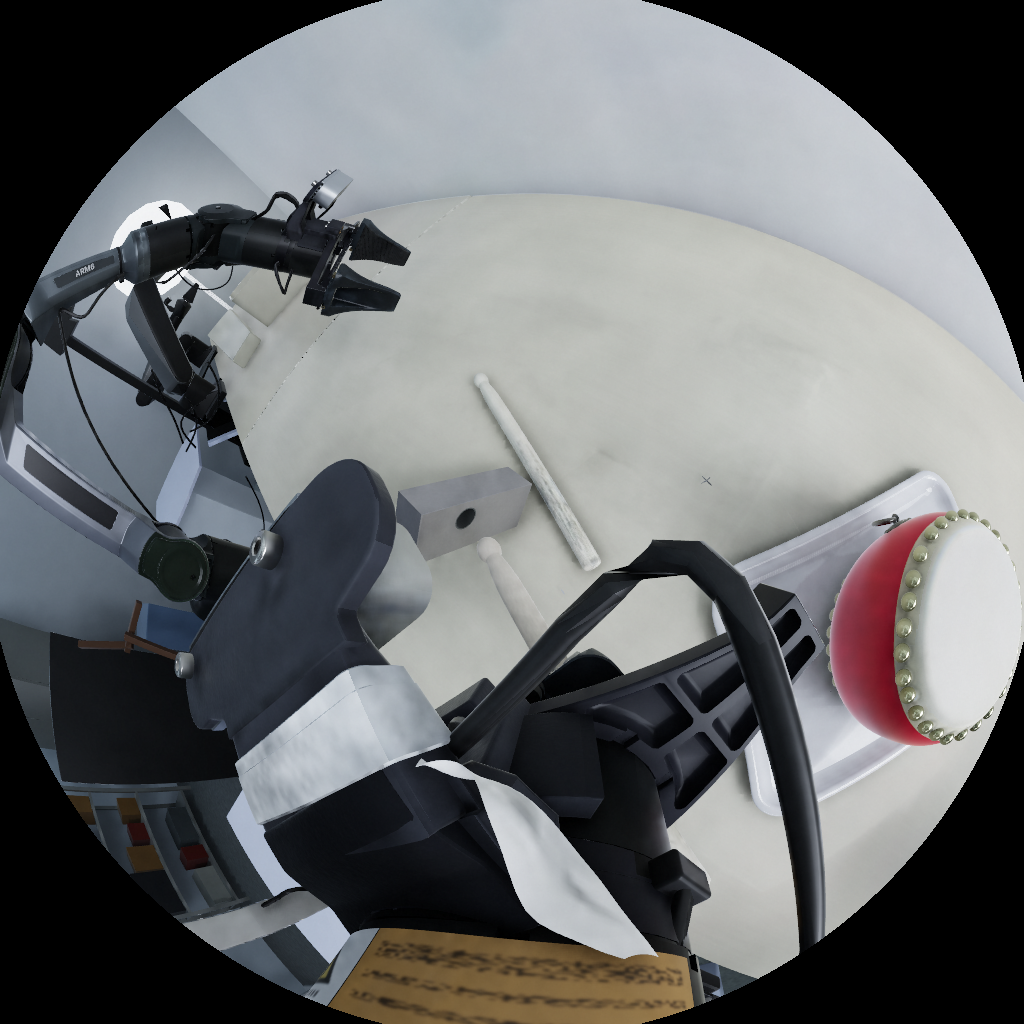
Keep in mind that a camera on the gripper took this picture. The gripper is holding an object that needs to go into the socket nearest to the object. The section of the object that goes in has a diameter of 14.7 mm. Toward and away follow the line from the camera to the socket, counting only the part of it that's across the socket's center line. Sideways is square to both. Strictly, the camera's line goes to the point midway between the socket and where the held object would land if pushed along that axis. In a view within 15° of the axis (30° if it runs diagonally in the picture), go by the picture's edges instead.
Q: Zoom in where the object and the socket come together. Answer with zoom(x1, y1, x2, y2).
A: zoom(410, 470, 560, 620)
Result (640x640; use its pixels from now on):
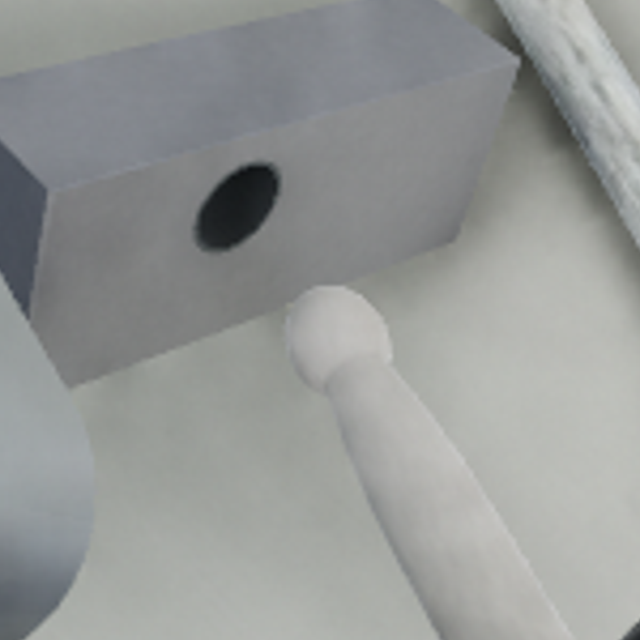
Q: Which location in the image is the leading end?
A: (312, 299)
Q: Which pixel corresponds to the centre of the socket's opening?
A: (238, 207)
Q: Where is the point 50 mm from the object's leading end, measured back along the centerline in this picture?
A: (455, 551)
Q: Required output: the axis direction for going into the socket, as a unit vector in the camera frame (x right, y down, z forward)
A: [-0.69, -0.55, 0.48]
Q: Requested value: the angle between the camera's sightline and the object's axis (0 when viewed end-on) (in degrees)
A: 49°
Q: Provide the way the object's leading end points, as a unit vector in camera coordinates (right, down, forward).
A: [-0.42, -0.61, 0.67]
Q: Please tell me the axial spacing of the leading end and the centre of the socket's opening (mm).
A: 18.9 mm
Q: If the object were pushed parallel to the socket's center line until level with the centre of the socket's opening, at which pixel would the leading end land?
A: (234, 227)
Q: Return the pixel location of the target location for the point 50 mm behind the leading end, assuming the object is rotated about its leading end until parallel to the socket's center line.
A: (553, 513)
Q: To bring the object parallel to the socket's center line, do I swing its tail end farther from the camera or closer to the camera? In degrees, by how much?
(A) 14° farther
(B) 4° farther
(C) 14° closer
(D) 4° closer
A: A
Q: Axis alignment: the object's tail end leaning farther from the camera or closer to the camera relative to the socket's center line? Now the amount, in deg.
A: closer, 14°
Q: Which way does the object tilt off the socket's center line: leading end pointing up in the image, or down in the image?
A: up
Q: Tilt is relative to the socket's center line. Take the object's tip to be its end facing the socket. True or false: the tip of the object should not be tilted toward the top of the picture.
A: True
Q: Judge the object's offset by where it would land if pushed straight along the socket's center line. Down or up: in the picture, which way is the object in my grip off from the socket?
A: down
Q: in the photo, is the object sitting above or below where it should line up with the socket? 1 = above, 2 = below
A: 2
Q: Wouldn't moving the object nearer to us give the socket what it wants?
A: Yes
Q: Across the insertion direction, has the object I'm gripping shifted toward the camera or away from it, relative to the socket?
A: It has shifted away from the camera.
